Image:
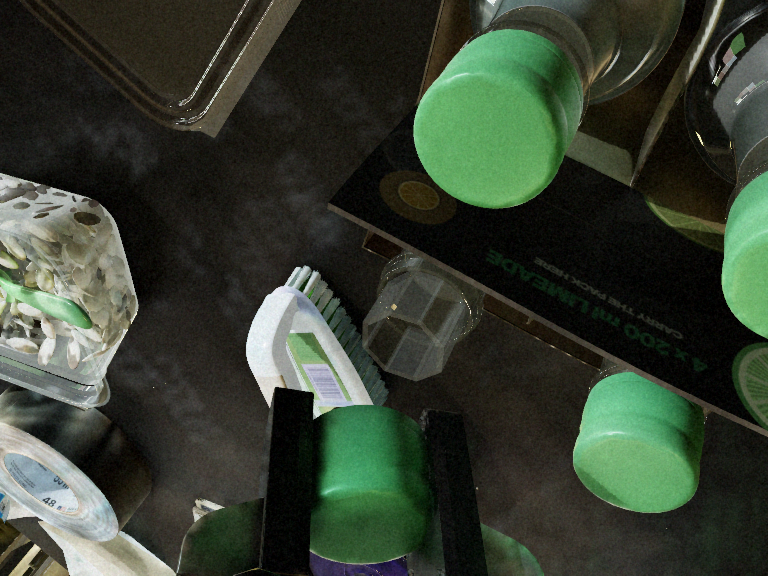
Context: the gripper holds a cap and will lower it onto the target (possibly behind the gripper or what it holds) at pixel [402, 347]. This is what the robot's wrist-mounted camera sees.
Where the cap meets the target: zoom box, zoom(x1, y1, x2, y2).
zoom(210, 240, 540, 570)
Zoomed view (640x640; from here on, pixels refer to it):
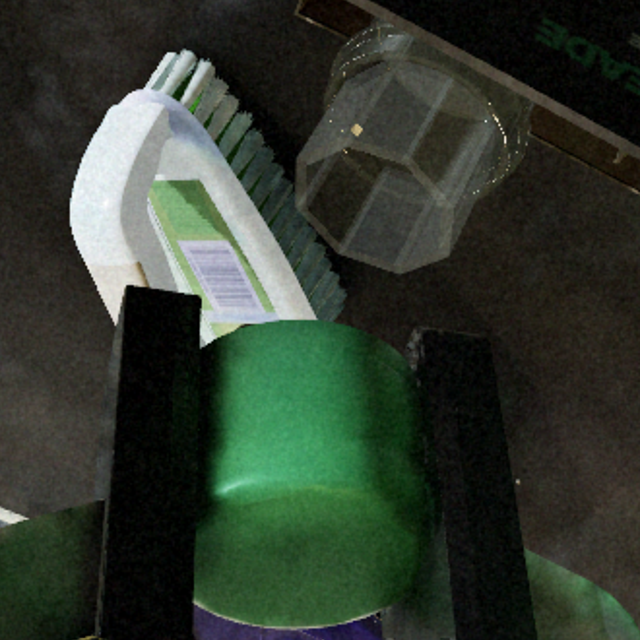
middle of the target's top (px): [372, 207]
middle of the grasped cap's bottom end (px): [295, 398]
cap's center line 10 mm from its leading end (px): [297, 483]
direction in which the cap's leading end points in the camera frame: [-0.04, -0.65, 0.76]
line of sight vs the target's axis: 49°
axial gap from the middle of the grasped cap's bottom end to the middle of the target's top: 25.7 mm
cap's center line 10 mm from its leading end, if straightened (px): [253, 476]
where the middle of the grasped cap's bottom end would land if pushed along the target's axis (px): [386, 230]
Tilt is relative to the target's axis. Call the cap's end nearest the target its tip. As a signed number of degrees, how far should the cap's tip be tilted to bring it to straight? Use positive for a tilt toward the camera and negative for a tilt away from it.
+8°
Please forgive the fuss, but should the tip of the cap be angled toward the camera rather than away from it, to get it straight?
Yes
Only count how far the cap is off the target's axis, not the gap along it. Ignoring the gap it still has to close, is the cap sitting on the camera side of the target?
No
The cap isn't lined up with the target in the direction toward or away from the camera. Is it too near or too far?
Too far
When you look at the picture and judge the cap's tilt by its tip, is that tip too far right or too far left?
The tip is too far left.
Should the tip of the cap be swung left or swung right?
It should be swung right.
